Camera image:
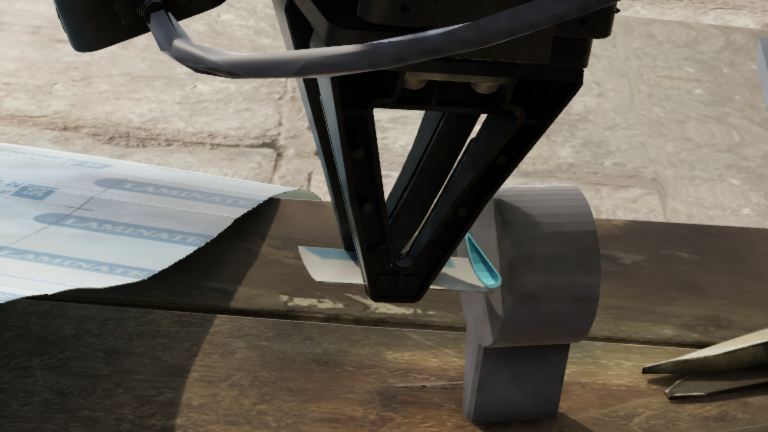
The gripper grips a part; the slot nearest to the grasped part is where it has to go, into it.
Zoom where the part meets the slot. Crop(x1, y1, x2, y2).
crop(210, 62, 580, 432)
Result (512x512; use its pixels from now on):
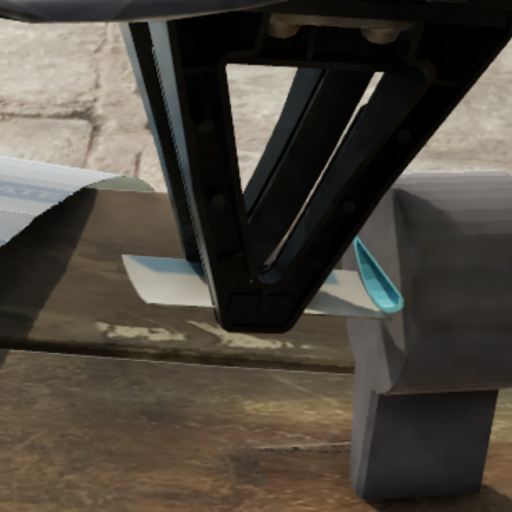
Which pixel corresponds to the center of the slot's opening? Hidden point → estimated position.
(376, 283)
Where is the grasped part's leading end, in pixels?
(372, 298)
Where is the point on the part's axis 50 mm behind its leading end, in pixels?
(134, 282)
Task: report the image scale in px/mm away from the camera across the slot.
1.6
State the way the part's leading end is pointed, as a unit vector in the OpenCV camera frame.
[0.94, 0.07, 0.32]
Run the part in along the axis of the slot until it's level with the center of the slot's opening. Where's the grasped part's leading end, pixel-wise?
(388, 298)
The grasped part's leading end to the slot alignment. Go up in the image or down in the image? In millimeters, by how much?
Up, 3 mm
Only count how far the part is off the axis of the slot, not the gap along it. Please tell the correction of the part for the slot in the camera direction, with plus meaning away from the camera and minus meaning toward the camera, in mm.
+7 mm
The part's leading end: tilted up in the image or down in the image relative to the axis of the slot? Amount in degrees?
Down, 5.7°
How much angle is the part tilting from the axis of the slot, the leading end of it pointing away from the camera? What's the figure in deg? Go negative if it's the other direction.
2.9
